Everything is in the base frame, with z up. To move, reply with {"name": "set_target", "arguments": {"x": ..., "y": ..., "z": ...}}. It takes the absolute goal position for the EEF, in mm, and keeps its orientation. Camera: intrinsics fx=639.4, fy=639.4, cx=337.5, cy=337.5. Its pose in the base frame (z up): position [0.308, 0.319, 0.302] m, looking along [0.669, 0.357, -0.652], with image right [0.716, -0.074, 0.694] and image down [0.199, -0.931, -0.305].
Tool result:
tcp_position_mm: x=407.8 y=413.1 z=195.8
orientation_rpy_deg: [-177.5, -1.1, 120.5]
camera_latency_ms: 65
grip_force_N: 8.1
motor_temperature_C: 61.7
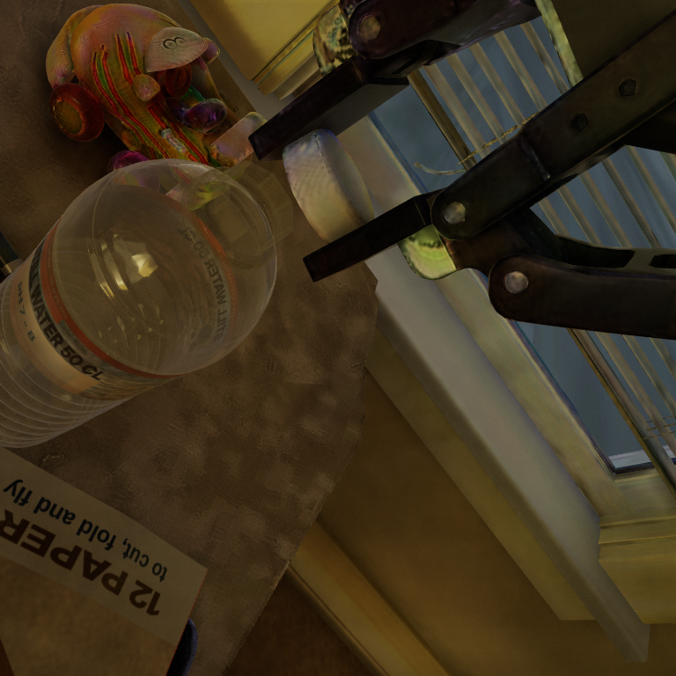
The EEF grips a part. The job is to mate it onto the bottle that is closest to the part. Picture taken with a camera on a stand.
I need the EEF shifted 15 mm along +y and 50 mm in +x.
{"name": "set_target", "arguments": {"x": 457.8, "y": 428.1, "z": 195.8}}
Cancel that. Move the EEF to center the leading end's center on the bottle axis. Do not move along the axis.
{"name": "set_target", "arguments": {"x": 400.1, "y": 414.9, "z": 195.8}}
